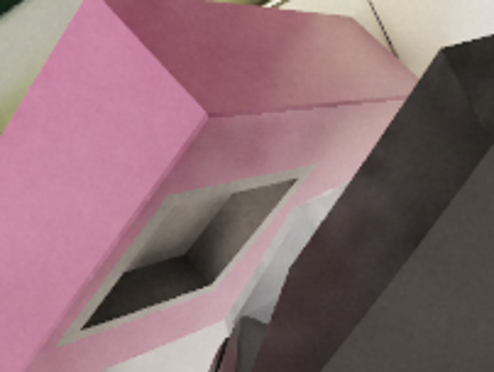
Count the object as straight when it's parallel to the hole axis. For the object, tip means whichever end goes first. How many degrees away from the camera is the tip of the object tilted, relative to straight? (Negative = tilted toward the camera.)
2°
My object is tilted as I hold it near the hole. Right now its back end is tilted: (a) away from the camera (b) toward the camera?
b
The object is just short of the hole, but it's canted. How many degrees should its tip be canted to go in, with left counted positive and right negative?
-4°
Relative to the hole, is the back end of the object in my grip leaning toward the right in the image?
Yes
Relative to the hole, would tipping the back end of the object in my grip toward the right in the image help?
No
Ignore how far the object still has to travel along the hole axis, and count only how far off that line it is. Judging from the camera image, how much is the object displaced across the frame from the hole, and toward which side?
22.9 mm toward the right
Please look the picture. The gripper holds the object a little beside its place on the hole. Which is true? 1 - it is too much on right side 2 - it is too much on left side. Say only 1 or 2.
1
